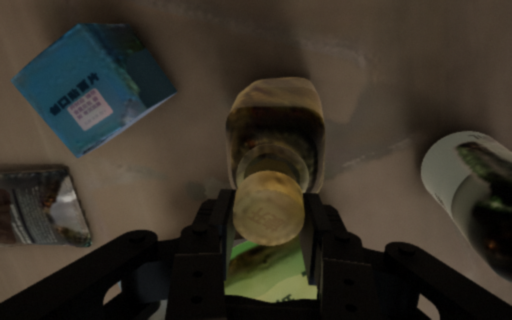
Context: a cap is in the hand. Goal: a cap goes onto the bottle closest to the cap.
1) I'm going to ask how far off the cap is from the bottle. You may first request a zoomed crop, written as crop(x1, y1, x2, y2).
crop(220, 140, 340, 260)
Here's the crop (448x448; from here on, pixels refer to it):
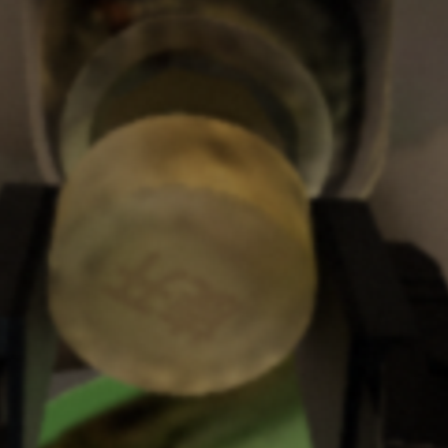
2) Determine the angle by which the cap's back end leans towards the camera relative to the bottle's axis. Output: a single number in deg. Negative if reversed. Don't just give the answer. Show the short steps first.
If it were straight, the cap would be seen about 27° from end-on
It's seen about 34° from end-on
Its back end leans 34 - 27 = 7° further from the camera, so its leading end points nearer to the camera
=> -7
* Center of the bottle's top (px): [184, 192]
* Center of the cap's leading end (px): [183, 219]
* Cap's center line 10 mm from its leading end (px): [184, 270]
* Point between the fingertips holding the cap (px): [180, 289]
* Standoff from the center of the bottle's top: 6.6 mm
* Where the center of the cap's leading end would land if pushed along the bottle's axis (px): [186, 194]
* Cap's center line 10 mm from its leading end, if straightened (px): [177, 260]
